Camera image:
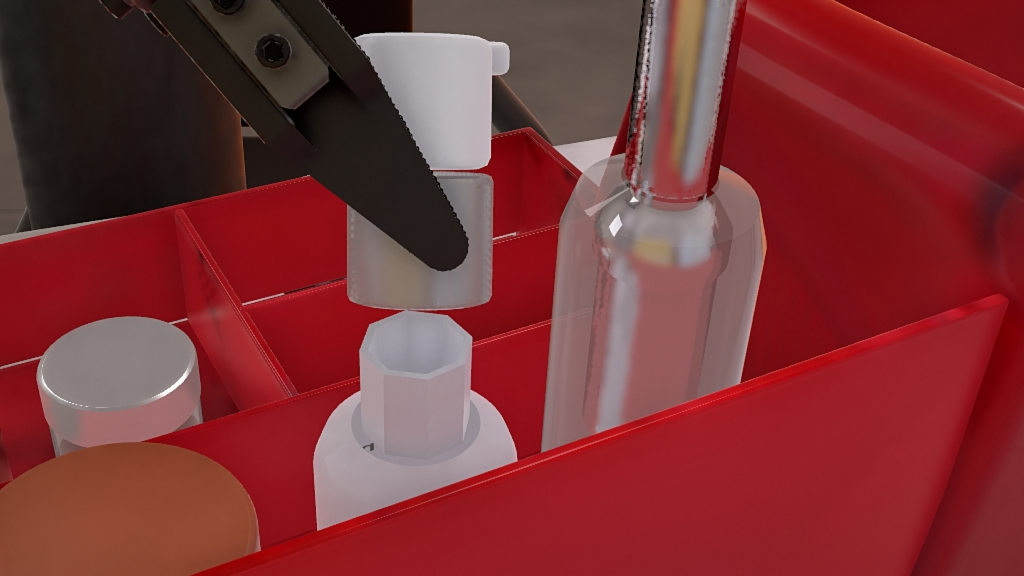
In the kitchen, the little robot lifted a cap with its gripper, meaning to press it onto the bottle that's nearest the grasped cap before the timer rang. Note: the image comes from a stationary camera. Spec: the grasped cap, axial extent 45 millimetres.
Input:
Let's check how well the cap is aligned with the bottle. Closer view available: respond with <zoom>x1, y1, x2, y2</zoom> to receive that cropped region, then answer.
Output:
<zoom>120, 0, 610, 490</zoom>
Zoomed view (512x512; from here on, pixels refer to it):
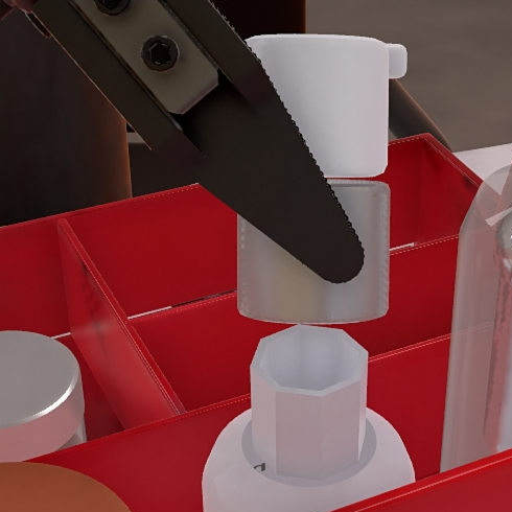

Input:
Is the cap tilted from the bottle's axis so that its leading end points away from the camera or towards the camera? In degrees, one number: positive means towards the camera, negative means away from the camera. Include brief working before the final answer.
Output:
If it were straight, the cap would be seen about 54° from end-on
It's seen about 82° from end-on
Its top leans 82 - 54 = 28° away from the camera, so its leading end points towards the camera
Final answer: 28

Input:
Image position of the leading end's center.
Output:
[313, 314]

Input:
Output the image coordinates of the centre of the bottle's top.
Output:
[309, 359]

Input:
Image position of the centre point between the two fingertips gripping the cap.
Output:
[353, 270]

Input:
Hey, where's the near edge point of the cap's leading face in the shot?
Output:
[313, 325]

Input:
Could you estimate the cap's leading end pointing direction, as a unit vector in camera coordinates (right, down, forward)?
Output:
[-0.02, 0.99, 0.13]

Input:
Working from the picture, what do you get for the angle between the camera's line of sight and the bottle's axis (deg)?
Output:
52 degrees

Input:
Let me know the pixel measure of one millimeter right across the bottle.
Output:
5.9

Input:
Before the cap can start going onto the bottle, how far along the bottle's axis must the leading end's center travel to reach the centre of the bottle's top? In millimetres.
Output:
9.3 mm

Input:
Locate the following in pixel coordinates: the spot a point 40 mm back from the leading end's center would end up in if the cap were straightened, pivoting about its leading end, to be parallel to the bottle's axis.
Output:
[314, 96]

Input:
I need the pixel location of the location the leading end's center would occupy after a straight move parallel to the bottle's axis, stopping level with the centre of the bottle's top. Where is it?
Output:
[312, 358]
